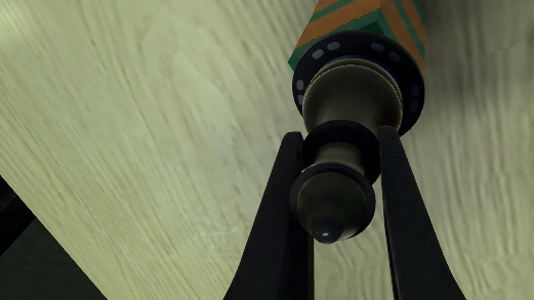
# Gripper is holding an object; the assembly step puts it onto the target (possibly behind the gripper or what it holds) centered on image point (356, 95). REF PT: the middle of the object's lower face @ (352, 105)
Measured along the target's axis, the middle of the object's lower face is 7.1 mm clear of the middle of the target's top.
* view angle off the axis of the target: 33°
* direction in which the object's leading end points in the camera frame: [0.14, -0.31, 0.94]

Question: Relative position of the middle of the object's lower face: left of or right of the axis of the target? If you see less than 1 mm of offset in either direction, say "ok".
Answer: ok
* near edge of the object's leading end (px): (364, 59)
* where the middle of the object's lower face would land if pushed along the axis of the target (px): (356, 92)

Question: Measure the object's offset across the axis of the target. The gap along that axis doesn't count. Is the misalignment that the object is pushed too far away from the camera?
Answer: No

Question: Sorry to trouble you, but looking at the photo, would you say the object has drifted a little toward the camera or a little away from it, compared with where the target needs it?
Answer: toward
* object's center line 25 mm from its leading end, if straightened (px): (339, 162)
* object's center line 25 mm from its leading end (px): (346, 136)

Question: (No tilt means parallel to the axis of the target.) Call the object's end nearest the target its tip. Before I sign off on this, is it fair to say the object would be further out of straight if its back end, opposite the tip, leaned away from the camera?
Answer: No

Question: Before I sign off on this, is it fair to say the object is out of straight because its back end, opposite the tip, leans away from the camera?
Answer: No
